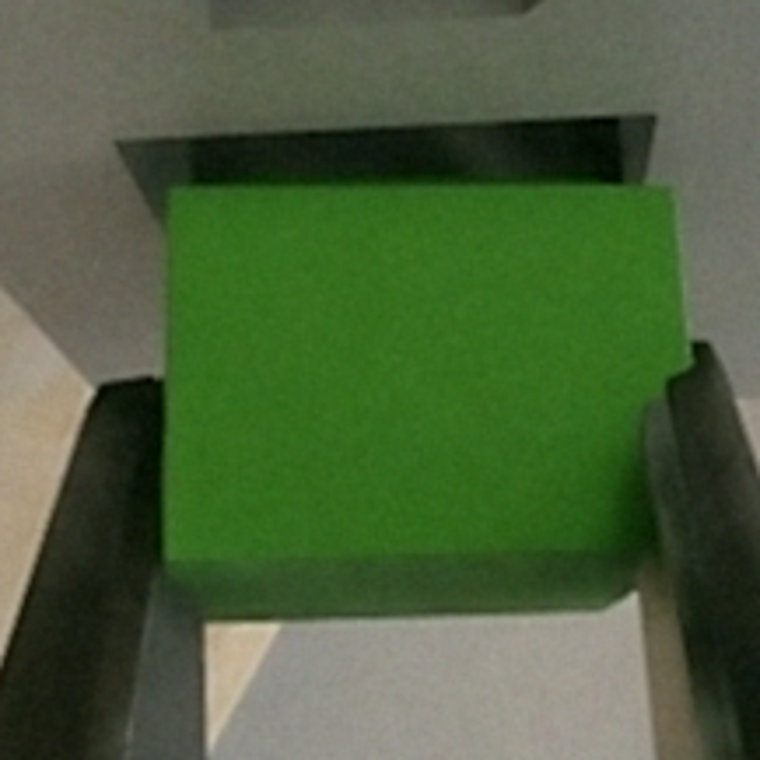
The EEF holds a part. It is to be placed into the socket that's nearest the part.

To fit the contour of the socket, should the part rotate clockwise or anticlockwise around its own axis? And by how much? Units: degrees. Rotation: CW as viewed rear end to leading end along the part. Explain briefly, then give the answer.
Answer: Across its leading end, its midline runs from (206, 237) to (585, 234)
Matched to the socket, that would run from (208, 245) to (589, 226)
So it's rolled about 9° clockwise
Answer: Anticlockwise, 9°

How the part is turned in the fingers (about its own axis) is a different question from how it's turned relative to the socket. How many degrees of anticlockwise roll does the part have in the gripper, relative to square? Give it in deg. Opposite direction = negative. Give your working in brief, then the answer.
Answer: Across its leading end, its midline runs from (206, 237) to (585, 234)
Square in the fingers, that would run from (208, 246) to (589, 225)
So it's rolled about 9° clockwise
Answer: -9

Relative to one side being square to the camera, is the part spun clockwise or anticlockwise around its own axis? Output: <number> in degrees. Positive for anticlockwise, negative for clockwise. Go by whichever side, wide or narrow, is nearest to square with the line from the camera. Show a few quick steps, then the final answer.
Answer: Across its leading end, its midline runs from (206, 237) to (585, 234)
Square to the camera, that would run from (207, 243) to (588, 228)
So it's rolled about 6° clockwise
Answer: -6
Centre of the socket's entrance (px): (398, 206)
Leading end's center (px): (398, 236)
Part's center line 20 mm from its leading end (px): (409, 530)
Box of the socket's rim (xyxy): [110, 112, 659, 281]
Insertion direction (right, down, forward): [-0.04, -0.93, 0.37]
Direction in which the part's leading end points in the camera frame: [-0.04, -0.93, 0.38]
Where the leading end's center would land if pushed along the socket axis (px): (397, 213)
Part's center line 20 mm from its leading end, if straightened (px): (408, 531)
